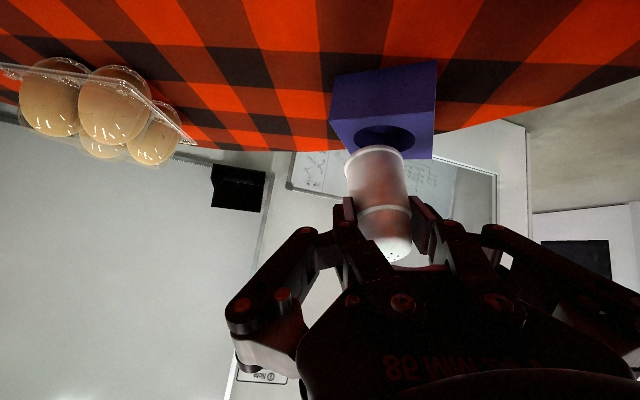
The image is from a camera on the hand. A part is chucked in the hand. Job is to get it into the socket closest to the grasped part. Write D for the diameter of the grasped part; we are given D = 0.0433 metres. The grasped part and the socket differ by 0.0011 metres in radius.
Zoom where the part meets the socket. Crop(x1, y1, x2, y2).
crop(260, 120, 480, 340)
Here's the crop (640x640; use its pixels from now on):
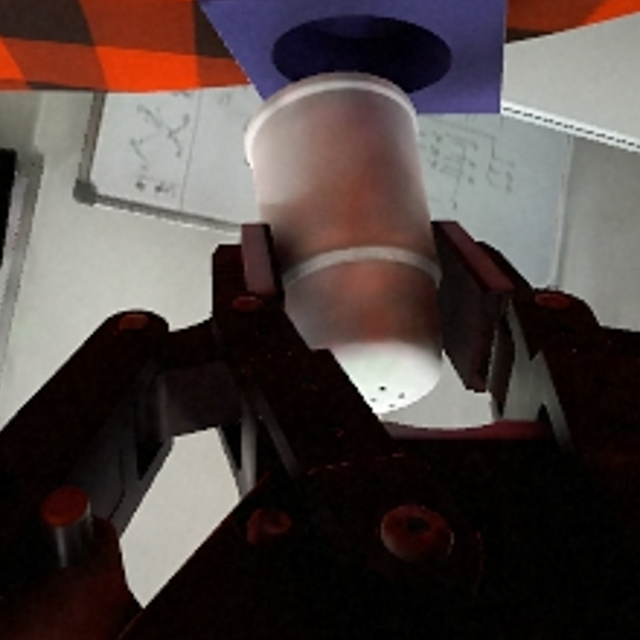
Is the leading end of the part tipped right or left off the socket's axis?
Left
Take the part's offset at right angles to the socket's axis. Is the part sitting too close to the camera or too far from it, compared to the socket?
Too far
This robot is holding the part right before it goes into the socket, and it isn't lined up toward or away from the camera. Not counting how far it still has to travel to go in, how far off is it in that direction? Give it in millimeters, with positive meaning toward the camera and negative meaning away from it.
-2.6 mm
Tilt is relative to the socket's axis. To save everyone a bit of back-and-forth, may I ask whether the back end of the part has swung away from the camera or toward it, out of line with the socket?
Toward
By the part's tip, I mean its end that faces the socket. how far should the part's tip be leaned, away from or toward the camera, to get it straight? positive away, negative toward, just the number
-22°
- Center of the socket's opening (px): (358, 61)
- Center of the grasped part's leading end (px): (328, 133)
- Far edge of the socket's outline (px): (353, 98)
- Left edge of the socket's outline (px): (270, 56)
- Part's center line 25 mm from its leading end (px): (341, 210)
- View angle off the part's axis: 48°
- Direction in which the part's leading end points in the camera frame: [0.00, -0.82, 0.58]
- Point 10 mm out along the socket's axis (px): (354, 97)
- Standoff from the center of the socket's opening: 19.4 mm
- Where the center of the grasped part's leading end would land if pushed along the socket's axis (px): (336, 64)
